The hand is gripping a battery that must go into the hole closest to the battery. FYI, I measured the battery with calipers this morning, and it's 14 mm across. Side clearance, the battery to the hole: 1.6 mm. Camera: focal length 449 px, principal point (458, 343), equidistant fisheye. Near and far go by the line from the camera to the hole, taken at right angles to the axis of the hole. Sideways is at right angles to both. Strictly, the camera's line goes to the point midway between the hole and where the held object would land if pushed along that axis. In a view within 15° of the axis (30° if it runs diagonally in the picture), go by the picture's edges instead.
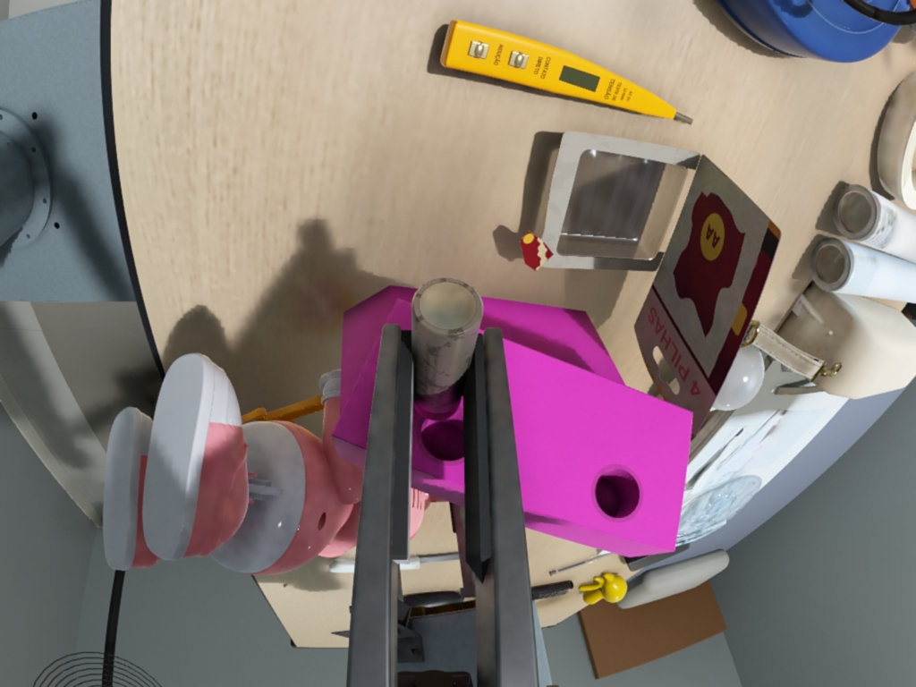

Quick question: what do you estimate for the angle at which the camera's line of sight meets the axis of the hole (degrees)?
18.5°
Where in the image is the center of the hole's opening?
(448, 434)
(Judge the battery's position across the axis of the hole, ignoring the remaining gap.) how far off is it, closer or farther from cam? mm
farther, 4.4 mm
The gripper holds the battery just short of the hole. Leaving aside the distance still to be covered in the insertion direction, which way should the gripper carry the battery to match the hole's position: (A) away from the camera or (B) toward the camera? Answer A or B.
B
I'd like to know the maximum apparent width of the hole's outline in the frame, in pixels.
55 px
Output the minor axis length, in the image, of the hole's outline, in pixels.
52 px
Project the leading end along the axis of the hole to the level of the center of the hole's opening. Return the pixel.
(431, 413)
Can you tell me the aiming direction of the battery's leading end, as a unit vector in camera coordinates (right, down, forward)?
[-0.09, 0.48, 0.87]
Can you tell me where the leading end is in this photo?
(436, 400)
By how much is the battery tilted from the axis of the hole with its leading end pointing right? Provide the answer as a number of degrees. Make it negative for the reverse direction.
+4.2
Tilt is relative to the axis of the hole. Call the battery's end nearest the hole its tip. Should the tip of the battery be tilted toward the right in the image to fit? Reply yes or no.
no
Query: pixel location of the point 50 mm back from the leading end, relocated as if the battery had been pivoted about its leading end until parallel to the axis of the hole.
(466, 308)
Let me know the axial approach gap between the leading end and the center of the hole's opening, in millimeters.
12.0 mm
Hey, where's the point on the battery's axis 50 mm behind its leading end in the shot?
(447, 305)
